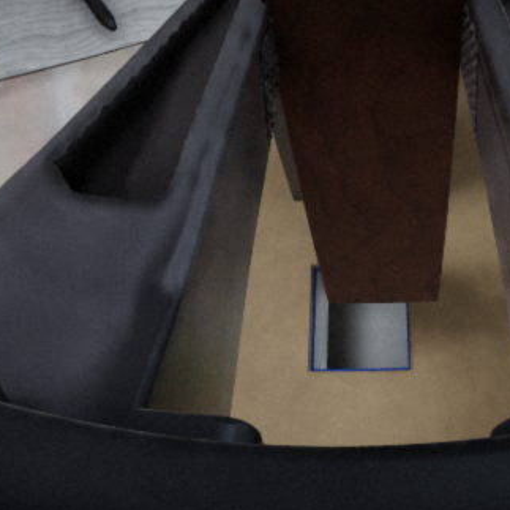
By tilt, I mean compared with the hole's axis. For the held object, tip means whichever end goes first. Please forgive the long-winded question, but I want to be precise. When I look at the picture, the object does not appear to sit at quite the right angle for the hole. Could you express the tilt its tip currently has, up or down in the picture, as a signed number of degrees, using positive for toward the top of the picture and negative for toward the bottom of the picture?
-4.6°

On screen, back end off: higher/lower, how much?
Higher, 4.6°

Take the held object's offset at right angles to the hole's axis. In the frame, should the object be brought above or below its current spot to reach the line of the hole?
Below

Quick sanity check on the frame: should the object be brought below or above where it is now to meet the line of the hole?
Below

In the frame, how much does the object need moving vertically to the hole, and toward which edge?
5 mm, toward the bottom edge

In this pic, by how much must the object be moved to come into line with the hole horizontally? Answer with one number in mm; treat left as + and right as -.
+7 mm
